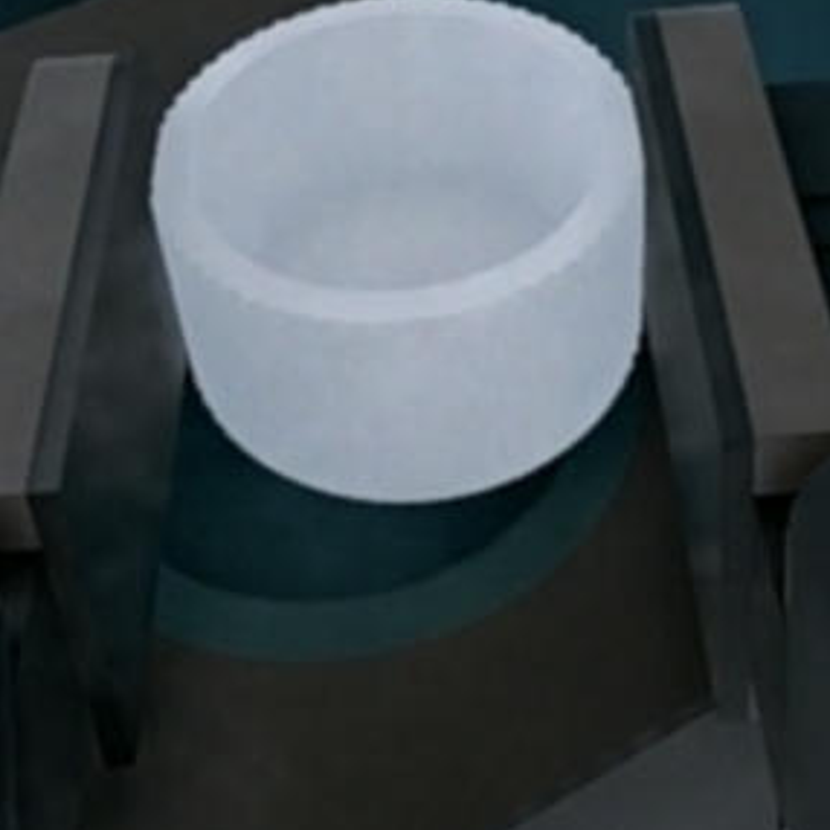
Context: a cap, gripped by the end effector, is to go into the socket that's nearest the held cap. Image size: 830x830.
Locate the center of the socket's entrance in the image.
[333, 391]
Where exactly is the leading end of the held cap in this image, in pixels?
[416, 333]
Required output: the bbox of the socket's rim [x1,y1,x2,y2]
[86, 220, 580, 602]
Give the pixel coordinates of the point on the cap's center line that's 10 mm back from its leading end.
[405, 226]
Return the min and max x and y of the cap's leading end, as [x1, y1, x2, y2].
[195, 183, 637, 514]
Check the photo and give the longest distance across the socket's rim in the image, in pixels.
497 px
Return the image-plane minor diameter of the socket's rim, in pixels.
373 px
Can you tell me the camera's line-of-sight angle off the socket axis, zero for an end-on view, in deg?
42.9°
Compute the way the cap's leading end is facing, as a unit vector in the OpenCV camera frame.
[0.07, 0.82, 0.57]
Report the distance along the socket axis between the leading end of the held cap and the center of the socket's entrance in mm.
2.3 mm
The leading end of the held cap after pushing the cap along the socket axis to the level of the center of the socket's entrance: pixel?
[419, 355]
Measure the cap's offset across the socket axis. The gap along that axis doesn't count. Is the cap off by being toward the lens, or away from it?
Away from the lens, 2.0 mm.
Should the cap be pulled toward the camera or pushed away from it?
pulled
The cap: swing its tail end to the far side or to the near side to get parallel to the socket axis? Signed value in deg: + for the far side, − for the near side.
0.6
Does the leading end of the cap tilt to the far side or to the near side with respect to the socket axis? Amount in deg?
Far side, 0.6°
